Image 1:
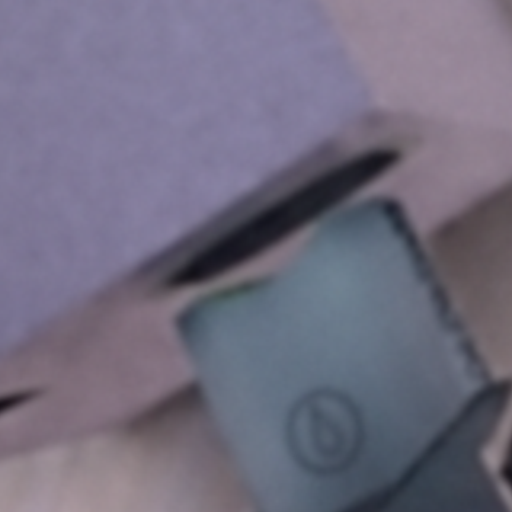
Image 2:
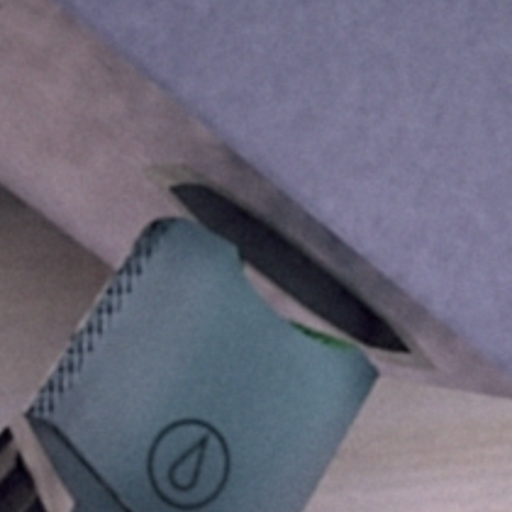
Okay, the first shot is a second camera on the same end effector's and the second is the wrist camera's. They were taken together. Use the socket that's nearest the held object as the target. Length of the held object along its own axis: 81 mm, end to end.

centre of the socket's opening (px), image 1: (284, 220)
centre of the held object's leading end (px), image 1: (287, 261)
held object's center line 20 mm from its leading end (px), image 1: (378, 452)
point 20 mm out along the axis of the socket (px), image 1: (383, 404)
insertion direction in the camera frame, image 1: [-0.48, -0.86, 0.20]
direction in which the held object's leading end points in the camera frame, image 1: [-0.44, -0.85, 0.28]
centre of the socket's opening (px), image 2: (290, 271)
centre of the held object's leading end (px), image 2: (263, 299)
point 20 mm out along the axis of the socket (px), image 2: (167, 459)
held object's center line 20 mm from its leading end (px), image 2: (145, 494)
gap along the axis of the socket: 3.8 mm
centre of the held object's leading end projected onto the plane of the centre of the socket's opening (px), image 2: (287, 263)
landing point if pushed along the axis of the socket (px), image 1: (268, 226)

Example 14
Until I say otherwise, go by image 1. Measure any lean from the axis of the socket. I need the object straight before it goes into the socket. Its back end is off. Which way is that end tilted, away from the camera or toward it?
Toward the camera.

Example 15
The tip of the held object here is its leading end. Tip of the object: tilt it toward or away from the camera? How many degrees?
Toward, 4.9°

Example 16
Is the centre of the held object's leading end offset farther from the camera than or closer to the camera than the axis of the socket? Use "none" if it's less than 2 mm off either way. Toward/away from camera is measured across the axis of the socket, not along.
none

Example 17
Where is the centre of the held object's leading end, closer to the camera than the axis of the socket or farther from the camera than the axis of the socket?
closer

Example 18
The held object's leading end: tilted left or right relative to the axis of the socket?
right
